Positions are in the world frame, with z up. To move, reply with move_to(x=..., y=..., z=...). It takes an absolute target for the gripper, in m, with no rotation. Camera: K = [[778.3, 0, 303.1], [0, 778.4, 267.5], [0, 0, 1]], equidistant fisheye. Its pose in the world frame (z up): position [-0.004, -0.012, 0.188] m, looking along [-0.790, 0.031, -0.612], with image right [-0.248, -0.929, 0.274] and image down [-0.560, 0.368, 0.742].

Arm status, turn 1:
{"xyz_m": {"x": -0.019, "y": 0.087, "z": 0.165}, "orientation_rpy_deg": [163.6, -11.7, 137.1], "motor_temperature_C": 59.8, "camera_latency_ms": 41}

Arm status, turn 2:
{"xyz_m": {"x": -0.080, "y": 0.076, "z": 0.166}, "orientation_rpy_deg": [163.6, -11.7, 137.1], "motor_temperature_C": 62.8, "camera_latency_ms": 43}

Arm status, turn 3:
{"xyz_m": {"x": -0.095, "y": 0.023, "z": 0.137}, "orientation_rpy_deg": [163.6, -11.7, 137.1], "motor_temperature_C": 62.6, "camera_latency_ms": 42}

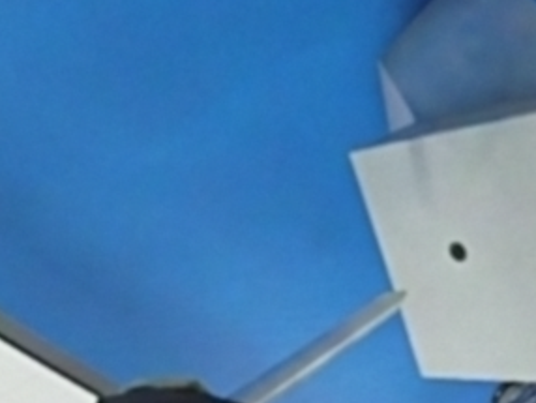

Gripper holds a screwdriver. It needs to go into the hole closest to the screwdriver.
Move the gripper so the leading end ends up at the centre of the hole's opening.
move_to(x=-0.101, y=0.006, z=0.128)
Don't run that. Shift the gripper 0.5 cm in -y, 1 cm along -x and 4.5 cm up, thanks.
move_to(x=-0.105, y=0.018, z=0.182)
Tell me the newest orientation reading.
[163.6, -11.7, 137.1]
